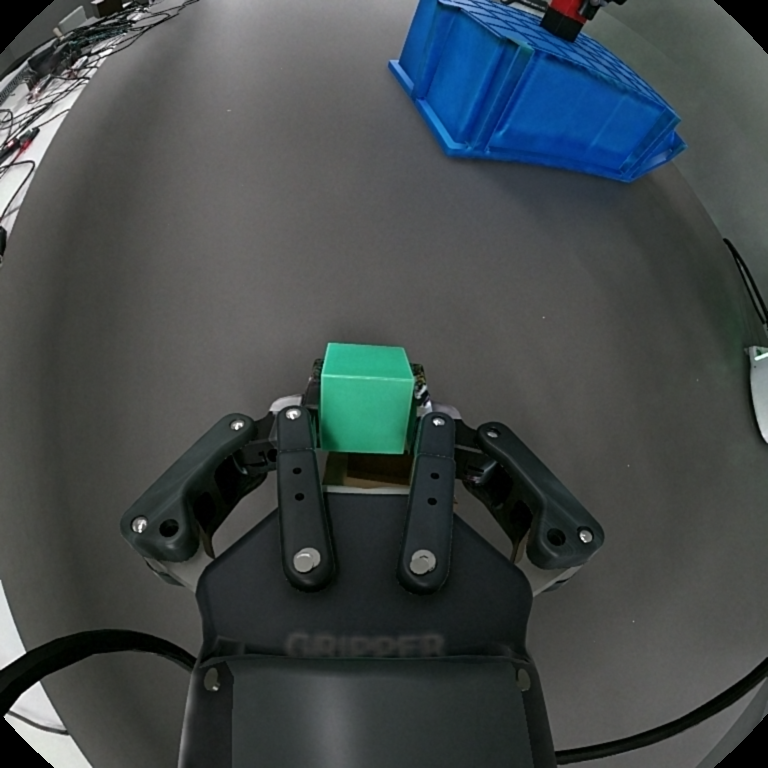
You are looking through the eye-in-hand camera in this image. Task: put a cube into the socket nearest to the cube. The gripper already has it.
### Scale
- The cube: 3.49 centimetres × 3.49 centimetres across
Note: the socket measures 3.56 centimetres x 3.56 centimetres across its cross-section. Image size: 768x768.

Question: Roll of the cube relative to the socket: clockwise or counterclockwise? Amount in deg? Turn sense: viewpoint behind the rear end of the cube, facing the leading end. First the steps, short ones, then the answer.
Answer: Across its leading end, its midline runs from [323, 427] to [399, 431]
Matched to the socket, that would run from [323, 427] to [399, 432]
So it's rolled about 2° counterclockwise
So: 2° counterclockwise

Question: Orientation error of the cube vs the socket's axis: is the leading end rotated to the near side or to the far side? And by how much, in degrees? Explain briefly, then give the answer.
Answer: If it were straight, the cube would be seen about 67° from end-on
It's seen about 56° from end-on
Its rear end leans 67 - 56 = 11° to the near side, so its leading end points to the far side
So: 11° to the far side

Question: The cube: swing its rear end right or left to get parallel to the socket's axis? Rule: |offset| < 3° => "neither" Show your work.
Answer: Leading end at [361, 429]
30 mm back along its center line: [366, 370]
If it were straight, that would be at [374, 367]
The difference has a component of 6.2 px left
At about 2.34 px/mm, that's 6.2 / 2.34 = 2.6 mm
Its rear end leans asin(2.6 / 30) = 5° that way, so its leading end points right
So: right

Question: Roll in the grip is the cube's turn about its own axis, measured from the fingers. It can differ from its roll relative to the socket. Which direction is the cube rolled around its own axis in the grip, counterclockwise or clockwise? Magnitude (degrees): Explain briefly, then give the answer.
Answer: Across its leading end, its midline runs from [323, 427] to [399, 431]
Square in the fingers, that would run from [323, 427] to [399, 432]
So it's rolled about 2° counterclockwise
So: 2° counterclockwise

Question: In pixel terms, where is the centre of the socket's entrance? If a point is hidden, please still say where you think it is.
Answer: [385, 463]

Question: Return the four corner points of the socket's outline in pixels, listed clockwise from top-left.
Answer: [349, 441], [415, 451], [427, 487], [346, 476]

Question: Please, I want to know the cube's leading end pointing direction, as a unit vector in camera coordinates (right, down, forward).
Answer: [-0.10, 0.89, 0.44]

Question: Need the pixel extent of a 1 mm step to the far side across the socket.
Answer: 1.0

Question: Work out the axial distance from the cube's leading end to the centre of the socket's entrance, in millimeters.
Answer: 14.9

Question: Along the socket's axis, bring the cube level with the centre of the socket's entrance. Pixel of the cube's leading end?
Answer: [356, 458]

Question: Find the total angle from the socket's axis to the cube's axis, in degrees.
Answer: 12
